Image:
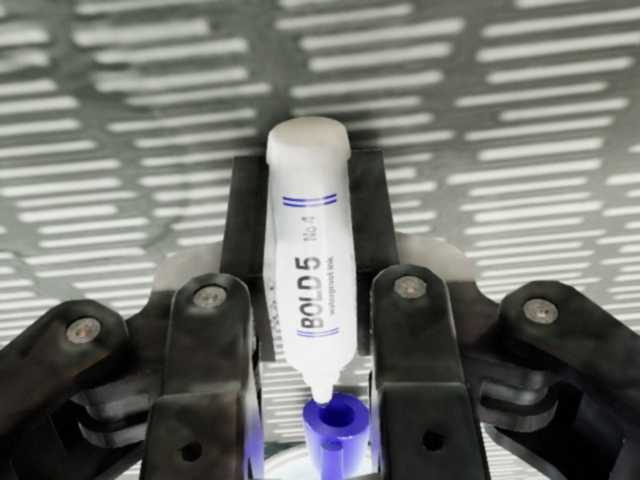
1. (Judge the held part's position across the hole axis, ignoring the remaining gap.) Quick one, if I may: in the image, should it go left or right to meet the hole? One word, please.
right
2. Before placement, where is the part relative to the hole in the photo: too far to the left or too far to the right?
It's too far to the left.
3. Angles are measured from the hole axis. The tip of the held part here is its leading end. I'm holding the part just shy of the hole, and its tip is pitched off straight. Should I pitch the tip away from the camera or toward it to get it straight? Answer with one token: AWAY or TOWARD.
TOWARD
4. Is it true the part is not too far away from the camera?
No
